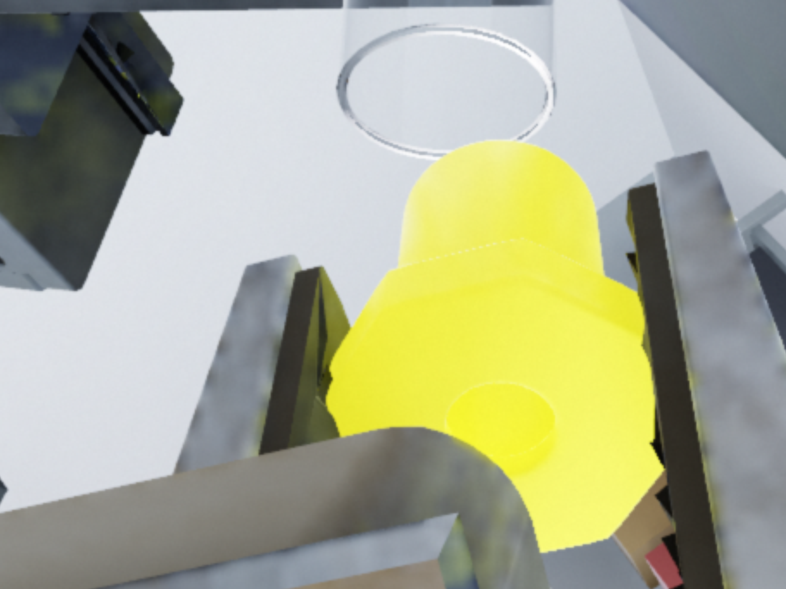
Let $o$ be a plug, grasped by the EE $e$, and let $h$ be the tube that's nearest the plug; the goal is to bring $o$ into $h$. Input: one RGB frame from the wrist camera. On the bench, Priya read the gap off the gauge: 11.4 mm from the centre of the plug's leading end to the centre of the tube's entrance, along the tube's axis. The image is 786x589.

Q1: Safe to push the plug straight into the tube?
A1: No. Swing the plug's rear end 28 degrees away from the camera, pivoting on its leading end. Move the plug 4.8 mm left and 1.8 mm towards the camera. Then slide it straight in.

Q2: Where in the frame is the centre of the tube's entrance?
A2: (445, 99)

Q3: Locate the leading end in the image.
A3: (499, 223)

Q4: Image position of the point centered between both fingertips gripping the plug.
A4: (515, 354)

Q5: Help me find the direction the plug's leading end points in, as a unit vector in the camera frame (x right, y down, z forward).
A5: [0.06, -0.53, 0.85]

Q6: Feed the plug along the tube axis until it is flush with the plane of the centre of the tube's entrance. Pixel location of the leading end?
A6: (501, 112)

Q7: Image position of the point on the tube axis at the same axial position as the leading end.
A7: (442, 210)
